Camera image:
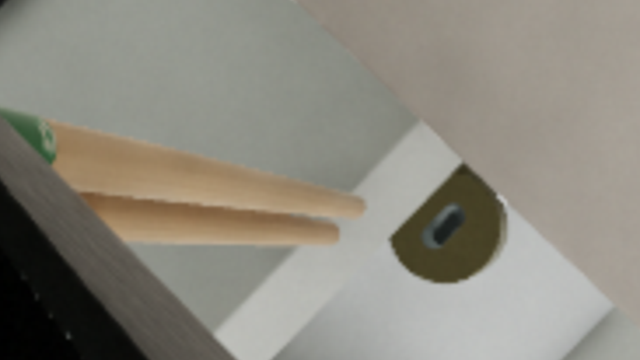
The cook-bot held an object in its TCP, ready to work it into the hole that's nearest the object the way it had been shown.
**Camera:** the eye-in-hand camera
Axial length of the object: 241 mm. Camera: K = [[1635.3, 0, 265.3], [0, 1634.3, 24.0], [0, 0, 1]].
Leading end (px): (342, 220)
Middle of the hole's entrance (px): (443, 226)
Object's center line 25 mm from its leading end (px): (314, 216)
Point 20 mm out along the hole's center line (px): (436, 226)
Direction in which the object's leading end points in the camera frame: [0.25, 0.14, 0.96]
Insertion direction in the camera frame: [0.19, 0.12, 0.97]

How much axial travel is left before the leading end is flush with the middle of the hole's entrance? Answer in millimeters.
Unclear from nearly end-on: probably 116 to 162 mm. A side view would settle it.
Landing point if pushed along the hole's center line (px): (413, 220)

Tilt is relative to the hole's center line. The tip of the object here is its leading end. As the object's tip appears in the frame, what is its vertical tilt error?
Tip tilted down

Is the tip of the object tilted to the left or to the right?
The tip is tilted to the right.

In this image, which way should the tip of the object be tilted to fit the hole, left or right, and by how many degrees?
Left, 3 degrees

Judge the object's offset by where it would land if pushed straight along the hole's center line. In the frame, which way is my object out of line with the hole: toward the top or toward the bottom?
top
